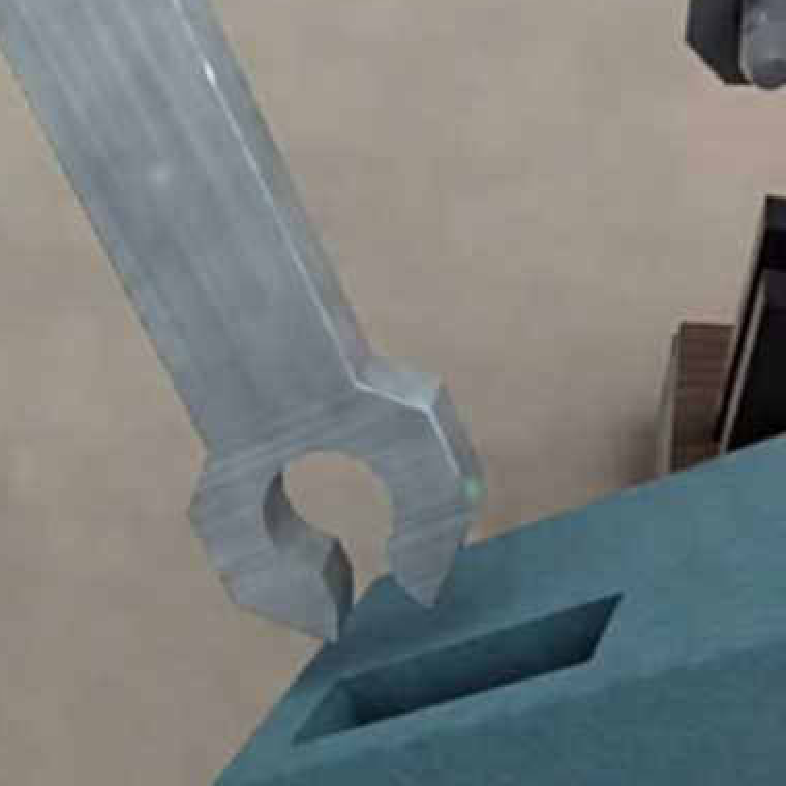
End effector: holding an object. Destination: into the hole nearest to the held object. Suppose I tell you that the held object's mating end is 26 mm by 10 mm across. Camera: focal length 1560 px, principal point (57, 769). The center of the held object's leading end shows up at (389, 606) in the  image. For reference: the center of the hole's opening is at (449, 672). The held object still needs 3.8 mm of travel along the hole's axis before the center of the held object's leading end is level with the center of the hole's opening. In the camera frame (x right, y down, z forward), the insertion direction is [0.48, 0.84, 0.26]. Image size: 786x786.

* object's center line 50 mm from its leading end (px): (164, 143)
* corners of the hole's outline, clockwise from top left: (335, 681), (624, 591), (590, 661), (284, 748)
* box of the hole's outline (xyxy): [284, 591, 624, 748]
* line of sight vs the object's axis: 71°
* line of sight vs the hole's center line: 72°
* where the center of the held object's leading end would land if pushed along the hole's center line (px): (405, 639)

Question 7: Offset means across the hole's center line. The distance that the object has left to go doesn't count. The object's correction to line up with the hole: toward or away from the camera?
Toward

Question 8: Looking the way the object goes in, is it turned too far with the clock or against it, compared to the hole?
Against it

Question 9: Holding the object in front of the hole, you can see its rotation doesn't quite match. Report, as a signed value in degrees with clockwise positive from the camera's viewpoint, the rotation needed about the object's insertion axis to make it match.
+9 degrees

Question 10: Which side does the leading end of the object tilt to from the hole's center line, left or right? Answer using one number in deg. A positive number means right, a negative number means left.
0

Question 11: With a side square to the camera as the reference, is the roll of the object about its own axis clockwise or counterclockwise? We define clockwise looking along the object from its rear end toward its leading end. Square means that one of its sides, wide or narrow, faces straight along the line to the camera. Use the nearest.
clockwise

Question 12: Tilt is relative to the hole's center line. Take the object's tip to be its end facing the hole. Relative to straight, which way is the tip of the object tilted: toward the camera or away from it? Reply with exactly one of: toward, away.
away

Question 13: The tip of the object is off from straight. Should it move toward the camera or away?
toward
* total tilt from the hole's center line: 4°
